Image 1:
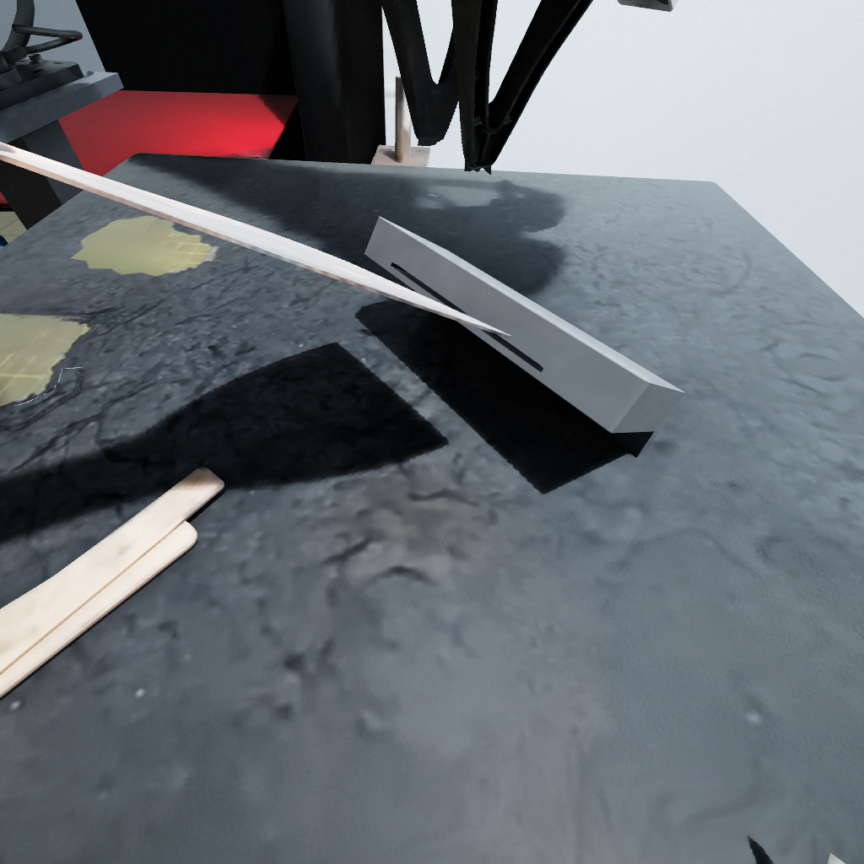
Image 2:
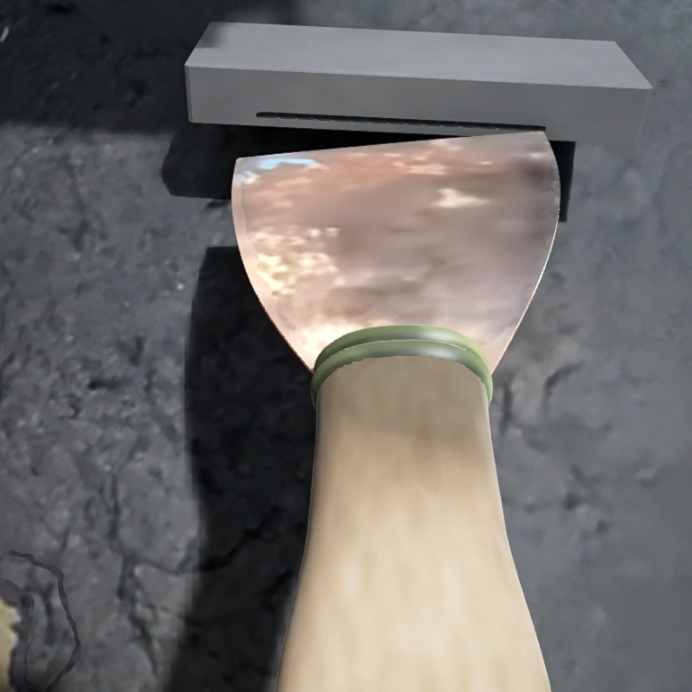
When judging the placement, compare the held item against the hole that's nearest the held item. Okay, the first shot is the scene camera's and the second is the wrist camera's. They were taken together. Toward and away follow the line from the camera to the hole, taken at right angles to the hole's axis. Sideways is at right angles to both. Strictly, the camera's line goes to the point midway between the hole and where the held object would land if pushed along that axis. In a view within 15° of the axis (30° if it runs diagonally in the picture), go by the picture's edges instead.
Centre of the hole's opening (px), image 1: (456, 309)
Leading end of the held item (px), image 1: (416, 294)
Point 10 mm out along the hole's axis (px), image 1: (436, 302)
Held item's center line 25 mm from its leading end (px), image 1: (351, 271)
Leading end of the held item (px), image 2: (388, 144)
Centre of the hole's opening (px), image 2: (400, 121)
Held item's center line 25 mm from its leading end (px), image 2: (389, 187)
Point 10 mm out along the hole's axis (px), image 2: (401, 135)
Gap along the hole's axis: 15.7 mm
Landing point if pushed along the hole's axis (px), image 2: (387, 121)
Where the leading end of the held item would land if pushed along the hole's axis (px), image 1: (449, 305)

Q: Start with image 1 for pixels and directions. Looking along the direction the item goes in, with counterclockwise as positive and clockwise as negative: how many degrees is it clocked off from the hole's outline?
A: 8°

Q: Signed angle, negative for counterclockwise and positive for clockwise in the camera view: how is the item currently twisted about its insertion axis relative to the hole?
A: -8°

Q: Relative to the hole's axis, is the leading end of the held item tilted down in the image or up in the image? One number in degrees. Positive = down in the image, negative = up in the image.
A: 0

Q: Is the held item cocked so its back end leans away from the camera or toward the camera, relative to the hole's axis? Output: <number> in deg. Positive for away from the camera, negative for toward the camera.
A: 0

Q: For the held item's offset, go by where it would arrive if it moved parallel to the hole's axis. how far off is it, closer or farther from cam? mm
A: farther, 3.4 mm

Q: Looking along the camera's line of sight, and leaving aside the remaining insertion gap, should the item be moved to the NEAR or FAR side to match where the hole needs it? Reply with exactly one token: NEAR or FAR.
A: NEAR

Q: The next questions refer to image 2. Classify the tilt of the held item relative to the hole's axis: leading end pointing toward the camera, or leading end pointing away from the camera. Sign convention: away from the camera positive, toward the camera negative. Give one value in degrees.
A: 0

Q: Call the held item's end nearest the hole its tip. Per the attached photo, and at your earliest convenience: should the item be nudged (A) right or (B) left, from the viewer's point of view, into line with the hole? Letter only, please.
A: A

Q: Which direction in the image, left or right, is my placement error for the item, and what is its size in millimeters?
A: Left, 3.5 mm

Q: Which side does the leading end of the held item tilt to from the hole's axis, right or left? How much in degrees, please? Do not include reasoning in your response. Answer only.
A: 0 degrees
